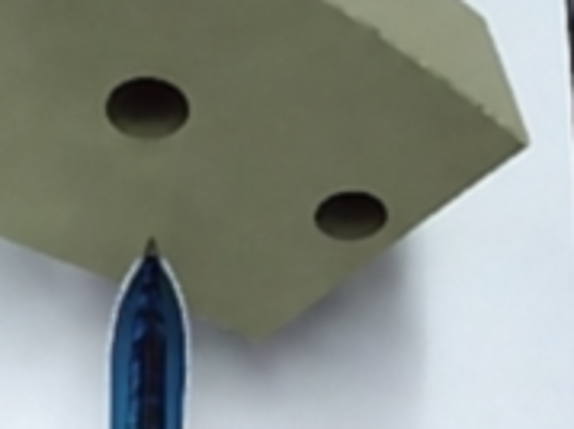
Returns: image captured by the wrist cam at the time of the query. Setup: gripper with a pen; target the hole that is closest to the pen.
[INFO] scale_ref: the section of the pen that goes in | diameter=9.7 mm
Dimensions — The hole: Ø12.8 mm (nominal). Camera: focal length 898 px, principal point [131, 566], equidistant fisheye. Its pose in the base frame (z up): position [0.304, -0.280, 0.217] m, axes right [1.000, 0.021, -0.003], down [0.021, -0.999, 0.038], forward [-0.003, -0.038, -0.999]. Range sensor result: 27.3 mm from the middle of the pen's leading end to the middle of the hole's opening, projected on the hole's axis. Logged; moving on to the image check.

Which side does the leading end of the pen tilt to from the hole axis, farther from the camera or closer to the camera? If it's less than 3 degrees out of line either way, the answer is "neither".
farther

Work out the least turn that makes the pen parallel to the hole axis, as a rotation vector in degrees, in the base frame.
[4, 0, -1]

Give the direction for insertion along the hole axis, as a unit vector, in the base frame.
[0.03, 0.92, -0.40]

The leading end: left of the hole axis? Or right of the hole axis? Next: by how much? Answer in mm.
2 mm right

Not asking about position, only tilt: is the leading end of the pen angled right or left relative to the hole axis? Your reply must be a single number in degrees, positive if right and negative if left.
-1

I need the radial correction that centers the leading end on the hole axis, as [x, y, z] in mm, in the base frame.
[-1.6, 0.1, 0.2]

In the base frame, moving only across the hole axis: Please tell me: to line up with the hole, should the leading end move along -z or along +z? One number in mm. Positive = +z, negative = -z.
0
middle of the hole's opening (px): [147, 109]
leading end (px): [152, 237]
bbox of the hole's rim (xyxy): [105, 77, 189, 139]
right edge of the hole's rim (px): [189, 111]
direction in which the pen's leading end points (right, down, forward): [0.03, -0.90, 0.43]
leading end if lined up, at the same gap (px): [140, 236]
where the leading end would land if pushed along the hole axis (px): [157, 110]
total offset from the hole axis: 2 mm
